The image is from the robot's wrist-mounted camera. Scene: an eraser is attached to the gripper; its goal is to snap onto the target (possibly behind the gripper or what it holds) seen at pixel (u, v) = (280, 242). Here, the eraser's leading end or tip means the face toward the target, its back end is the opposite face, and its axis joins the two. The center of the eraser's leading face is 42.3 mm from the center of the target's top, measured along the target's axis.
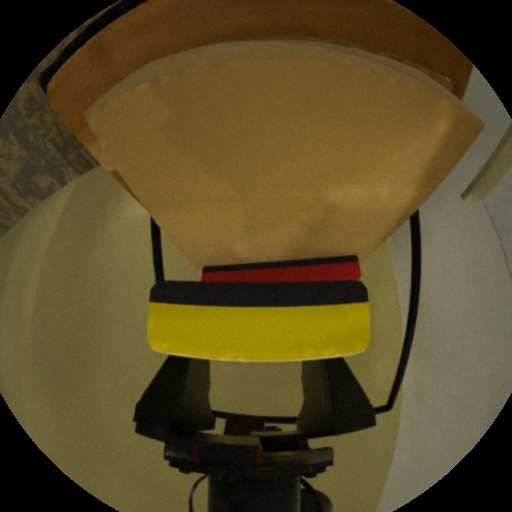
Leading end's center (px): (259, 302)
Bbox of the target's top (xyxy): [95, 59, 471, 284]
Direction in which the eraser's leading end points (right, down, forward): [0.01, -0.95, 0.32]
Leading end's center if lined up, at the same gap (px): (283, 302)
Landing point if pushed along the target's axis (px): (259, 241)
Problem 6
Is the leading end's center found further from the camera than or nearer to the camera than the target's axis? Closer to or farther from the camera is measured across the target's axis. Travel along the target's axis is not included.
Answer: Nearer
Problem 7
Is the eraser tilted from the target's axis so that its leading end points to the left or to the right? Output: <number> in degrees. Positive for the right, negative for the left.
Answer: 0
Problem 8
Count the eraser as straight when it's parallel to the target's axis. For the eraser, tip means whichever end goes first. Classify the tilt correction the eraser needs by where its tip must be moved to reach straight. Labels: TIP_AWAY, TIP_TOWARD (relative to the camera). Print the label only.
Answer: TIP_AWAY
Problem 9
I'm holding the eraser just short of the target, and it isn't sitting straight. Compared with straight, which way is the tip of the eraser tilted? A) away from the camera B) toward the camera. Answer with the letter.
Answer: B
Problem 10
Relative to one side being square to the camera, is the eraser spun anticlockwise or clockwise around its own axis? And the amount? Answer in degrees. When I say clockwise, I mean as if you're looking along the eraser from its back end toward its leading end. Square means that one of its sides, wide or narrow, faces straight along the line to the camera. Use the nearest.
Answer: 0°
